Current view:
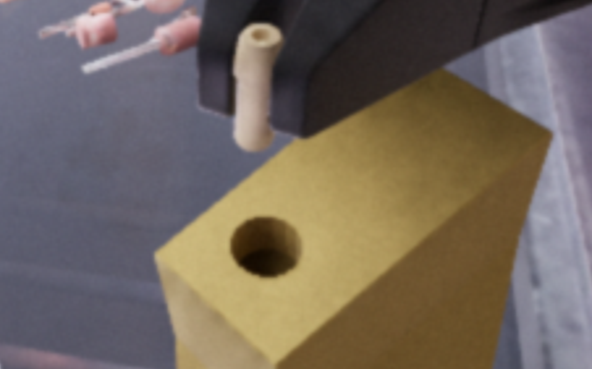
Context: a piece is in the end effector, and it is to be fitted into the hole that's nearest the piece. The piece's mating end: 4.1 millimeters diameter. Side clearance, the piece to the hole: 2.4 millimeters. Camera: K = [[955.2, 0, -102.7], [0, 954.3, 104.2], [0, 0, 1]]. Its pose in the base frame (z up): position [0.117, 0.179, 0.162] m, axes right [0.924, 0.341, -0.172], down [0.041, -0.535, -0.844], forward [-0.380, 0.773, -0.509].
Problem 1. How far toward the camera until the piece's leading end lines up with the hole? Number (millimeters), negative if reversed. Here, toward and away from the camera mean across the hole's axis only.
0

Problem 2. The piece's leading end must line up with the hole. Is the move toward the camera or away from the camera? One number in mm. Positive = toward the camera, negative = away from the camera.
0

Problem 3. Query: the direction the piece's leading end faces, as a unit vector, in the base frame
[-0.04, 0.19, -0.98]

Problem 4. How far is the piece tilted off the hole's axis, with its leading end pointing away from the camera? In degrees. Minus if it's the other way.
-10

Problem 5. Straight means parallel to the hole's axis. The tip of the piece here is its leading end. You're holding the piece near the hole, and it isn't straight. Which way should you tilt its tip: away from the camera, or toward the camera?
away

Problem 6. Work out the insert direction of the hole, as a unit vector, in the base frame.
[0.04, 0.37, -0.93]

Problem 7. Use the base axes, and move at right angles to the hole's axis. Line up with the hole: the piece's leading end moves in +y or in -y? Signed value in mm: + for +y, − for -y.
0

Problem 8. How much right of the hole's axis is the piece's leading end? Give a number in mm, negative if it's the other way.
0

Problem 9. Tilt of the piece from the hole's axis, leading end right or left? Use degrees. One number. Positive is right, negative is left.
-6

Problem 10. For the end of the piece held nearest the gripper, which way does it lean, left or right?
right
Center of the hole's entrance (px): [265, 246]
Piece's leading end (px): [253, 140]
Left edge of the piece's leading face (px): [234, 140]
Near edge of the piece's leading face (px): [255, 153]
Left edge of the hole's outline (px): [229, 246]
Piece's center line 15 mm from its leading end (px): [261, 38]
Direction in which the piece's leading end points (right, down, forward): [0.20, 0.72, 0.66]
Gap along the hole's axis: 26 mm
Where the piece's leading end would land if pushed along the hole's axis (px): [262, 249]
